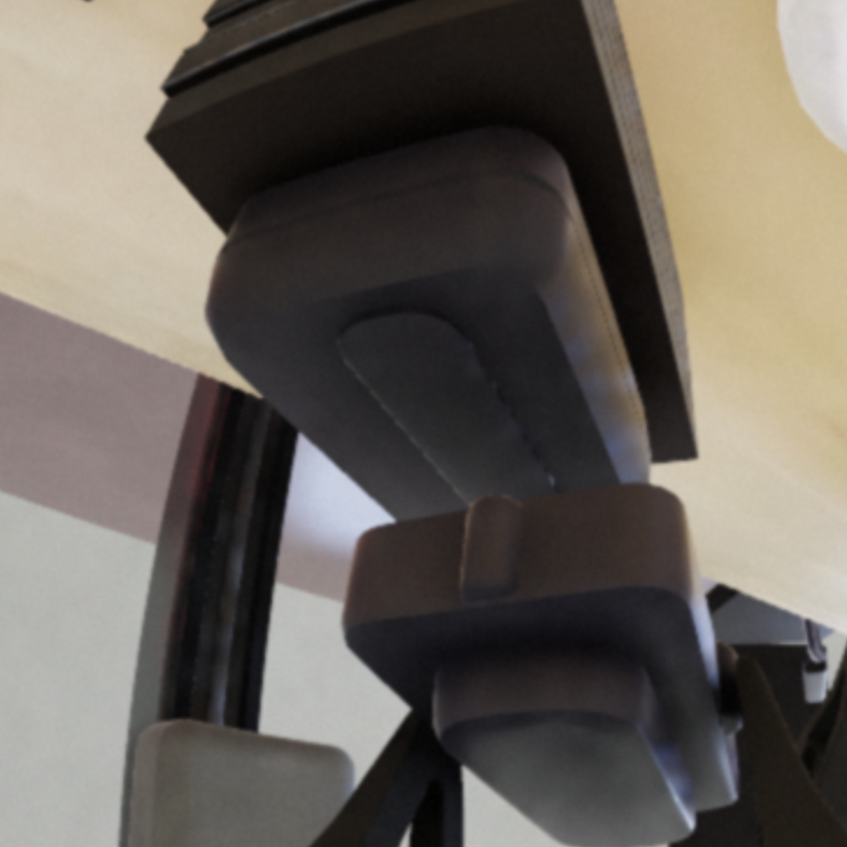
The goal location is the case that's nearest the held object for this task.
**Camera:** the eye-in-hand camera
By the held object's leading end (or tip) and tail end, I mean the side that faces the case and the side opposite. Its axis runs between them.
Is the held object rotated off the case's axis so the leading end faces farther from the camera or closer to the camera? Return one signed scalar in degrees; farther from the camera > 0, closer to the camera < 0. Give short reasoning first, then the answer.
If it were straight, the held object would be seen about 77° from end-on
It's seen about 64° from end-on
Its tail end leans 77 - 64 = 13° closer to the camera, so its leading end points farther from the camera
Answer: 13
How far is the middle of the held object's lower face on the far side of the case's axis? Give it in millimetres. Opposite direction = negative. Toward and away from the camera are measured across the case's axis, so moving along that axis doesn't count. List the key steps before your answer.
Leading end at [587, 670], case at [479, 461]
Gap along the axis ≈ 45.5 mm
Pushed straight on, it lands at [585, 455]
Its miss has a component of 8.5 px closer to the camera
Scale that way ≈ 2.27 px/mm
Offset = 8.5 / 2.27 = 3.7 mm
Answer: -3.7
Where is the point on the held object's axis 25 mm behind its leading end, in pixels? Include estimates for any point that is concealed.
[589, 798]
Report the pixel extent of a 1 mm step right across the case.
4.7
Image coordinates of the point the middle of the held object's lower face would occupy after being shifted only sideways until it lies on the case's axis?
[468, 672]
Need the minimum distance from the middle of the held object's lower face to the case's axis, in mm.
22.7 mm
